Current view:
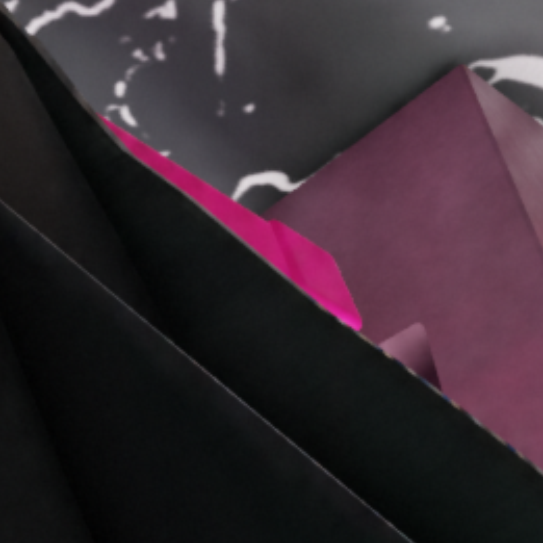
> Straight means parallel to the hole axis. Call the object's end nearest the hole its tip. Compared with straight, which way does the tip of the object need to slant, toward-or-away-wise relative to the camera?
Toward the camera
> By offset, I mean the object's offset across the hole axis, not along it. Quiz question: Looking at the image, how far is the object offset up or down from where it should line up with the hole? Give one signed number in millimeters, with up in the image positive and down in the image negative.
+5 mm
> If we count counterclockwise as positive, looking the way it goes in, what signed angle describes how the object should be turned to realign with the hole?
-9°
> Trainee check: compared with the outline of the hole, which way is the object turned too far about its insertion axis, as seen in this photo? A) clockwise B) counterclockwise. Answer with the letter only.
B
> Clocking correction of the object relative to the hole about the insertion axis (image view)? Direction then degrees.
CW 9 deg
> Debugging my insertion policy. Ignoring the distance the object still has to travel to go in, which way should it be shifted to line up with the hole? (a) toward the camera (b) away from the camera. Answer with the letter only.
a
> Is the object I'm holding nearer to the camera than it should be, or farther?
It's farther than it should be.
